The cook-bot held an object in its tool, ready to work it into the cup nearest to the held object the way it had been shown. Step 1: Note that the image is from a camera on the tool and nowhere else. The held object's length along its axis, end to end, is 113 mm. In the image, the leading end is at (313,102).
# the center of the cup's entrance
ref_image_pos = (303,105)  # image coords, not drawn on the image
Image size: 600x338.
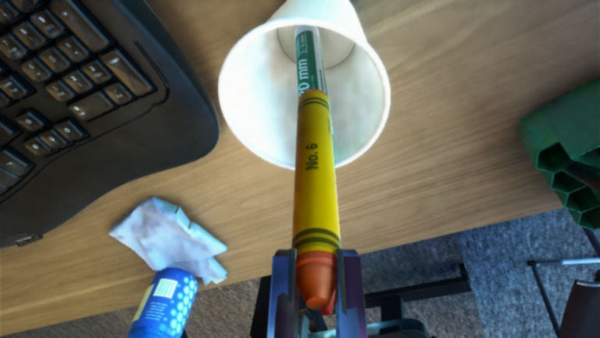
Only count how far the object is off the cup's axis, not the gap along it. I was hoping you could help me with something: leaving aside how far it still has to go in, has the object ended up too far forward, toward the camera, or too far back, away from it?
forward
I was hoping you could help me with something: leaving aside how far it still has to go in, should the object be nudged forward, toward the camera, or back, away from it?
back
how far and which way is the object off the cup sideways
4.9 mm right
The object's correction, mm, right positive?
-4.9 mm
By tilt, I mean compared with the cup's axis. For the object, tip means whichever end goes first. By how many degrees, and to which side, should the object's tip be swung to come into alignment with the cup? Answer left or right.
5 degrees, right
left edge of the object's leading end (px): (298,100)
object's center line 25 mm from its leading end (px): (314,130)
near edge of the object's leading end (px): (316,88)
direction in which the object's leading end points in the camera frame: [0.02, -0.63, 0.77]
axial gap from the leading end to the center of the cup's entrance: 2.8 mm
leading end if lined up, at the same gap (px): (302,107)
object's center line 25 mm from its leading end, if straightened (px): (308,130)
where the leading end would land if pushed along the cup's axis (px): (314,99)
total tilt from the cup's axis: 5°
